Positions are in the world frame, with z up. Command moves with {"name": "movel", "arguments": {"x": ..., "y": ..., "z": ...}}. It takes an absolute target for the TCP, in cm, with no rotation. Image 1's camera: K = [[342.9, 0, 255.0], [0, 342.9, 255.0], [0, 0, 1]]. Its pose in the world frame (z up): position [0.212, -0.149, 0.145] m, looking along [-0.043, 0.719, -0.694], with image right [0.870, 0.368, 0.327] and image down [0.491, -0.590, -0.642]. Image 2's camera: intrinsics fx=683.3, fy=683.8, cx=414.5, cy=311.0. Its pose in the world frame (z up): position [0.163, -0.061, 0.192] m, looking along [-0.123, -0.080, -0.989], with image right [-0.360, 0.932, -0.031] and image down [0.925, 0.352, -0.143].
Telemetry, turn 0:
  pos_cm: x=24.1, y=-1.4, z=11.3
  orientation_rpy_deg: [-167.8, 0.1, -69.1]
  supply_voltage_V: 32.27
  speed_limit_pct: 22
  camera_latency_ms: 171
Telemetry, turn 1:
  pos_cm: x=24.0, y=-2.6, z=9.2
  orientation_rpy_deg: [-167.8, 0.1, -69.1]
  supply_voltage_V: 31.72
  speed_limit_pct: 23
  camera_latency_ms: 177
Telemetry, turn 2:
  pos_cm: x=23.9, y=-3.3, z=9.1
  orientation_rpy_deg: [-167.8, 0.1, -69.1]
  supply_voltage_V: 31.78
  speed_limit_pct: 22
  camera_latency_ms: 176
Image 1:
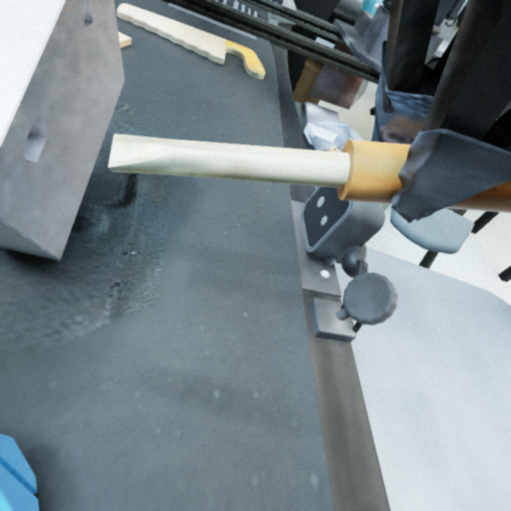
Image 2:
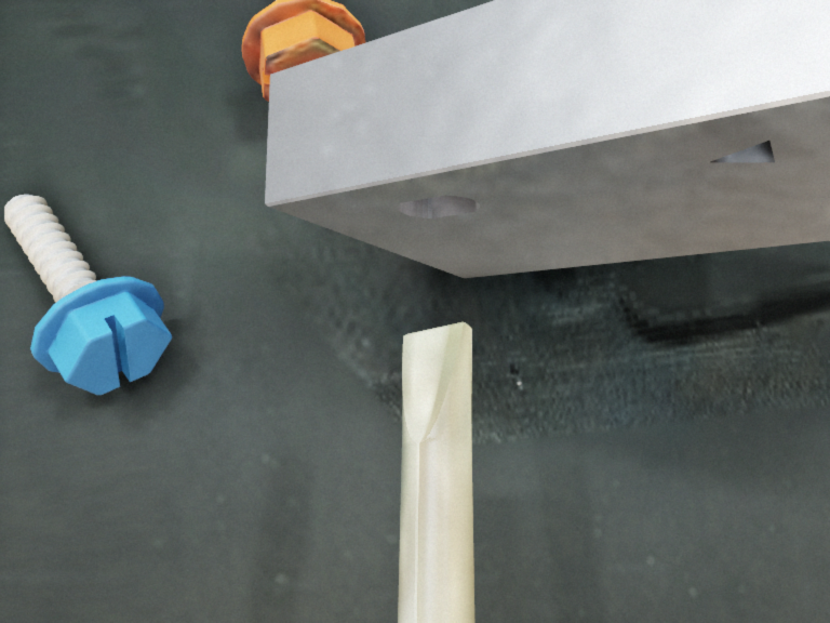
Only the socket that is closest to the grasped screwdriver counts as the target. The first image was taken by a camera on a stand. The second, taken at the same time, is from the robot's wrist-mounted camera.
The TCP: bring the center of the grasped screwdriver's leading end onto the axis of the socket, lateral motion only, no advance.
{"name": "movel", "arguments": {"x": 23.9, "y": -3.3, "z": 8.6}}

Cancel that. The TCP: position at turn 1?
x=24.0, y=-2.6, z=9.2
